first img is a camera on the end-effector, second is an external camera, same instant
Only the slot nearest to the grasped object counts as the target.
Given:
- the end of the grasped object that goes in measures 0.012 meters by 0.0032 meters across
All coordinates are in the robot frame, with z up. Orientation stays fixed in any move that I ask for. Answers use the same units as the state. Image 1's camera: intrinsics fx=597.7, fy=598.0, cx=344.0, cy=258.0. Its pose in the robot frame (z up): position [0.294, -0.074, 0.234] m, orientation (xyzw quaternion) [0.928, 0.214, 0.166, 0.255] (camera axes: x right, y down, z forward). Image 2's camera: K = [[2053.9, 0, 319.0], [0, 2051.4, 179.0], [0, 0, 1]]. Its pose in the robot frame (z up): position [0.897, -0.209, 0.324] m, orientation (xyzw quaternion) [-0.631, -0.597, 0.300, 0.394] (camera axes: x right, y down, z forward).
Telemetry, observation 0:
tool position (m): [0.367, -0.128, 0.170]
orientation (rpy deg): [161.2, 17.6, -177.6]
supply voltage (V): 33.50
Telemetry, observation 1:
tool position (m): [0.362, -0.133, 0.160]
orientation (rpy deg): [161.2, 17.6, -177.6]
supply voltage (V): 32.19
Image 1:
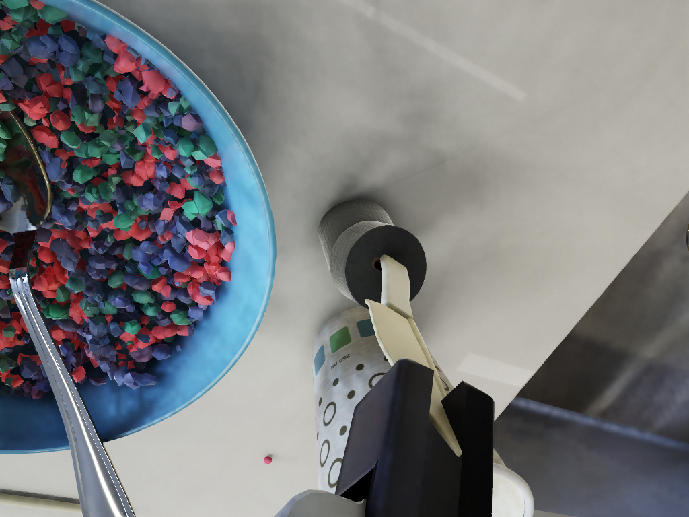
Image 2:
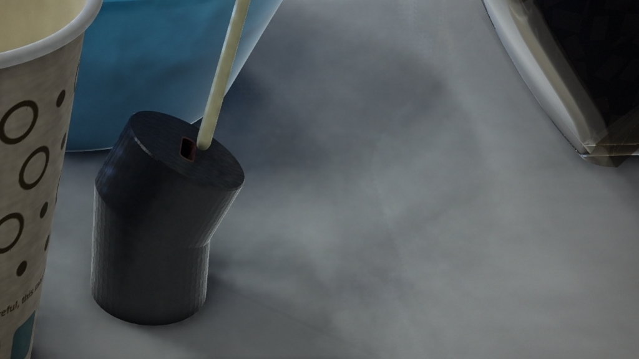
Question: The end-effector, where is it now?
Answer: [0.362, -0.133, 0.160]

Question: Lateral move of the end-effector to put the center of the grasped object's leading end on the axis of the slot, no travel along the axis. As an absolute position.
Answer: [0.361, -0.136, 0.161]

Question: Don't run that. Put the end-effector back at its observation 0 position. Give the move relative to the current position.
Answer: [0.005, 0.005, 0.010]

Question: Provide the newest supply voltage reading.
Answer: 32.19 V
